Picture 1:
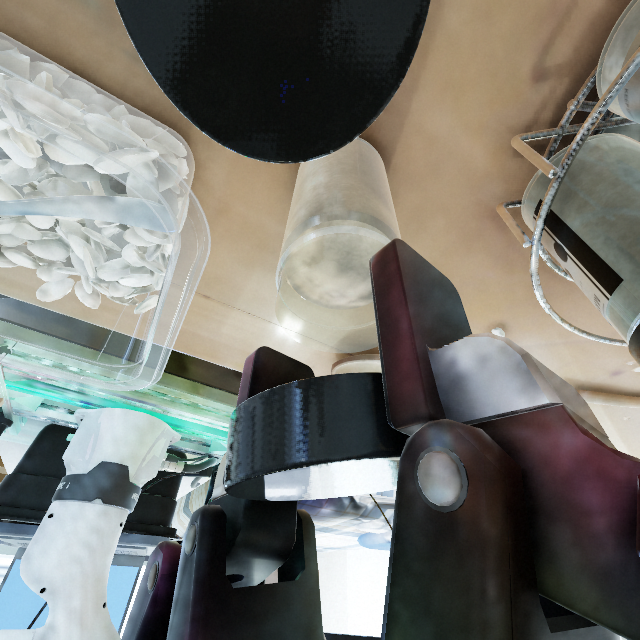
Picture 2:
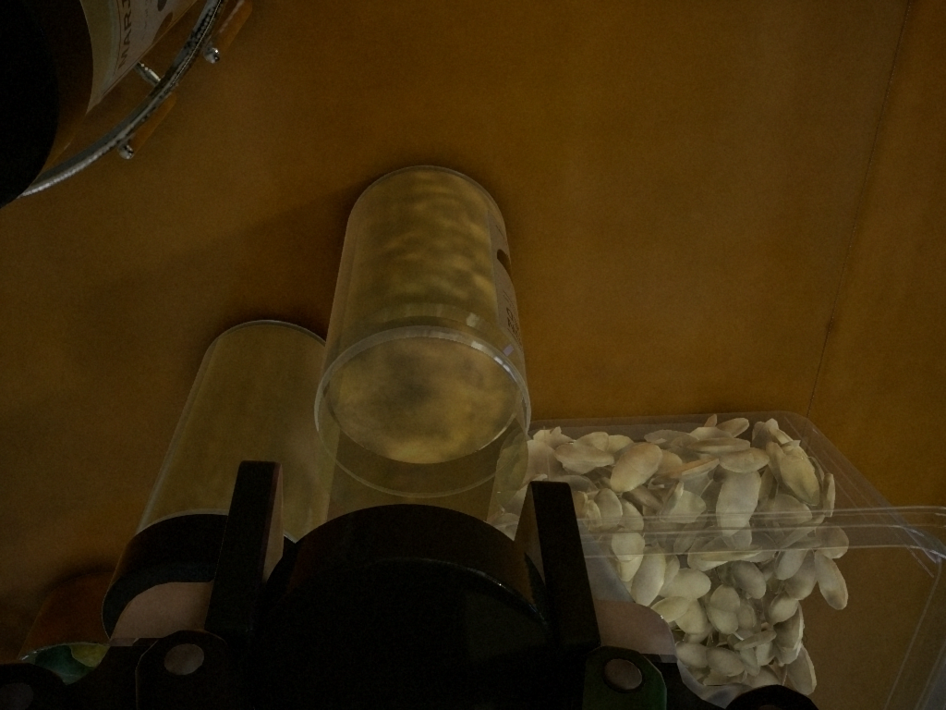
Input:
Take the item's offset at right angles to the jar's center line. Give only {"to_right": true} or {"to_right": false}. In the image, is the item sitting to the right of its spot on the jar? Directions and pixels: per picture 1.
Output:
{"to_right": false}
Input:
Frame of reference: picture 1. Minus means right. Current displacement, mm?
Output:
1.1 mm
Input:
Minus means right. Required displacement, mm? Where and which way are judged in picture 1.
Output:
-1.1 mm
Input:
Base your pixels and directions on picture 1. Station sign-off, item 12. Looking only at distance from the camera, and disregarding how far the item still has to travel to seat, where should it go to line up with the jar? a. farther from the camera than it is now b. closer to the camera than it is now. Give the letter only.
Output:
a
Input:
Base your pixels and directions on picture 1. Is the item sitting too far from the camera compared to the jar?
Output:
No
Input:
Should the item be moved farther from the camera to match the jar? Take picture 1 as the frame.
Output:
Yes
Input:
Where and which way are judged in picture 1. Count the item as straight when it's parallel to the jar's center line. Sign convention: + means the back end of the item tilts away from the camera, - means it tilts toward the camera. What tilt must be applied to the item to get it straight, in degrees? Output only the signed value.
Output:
-7
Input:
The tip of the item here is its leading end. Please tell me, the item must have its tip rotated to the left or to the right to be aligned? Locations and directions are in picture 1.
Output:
To the right.
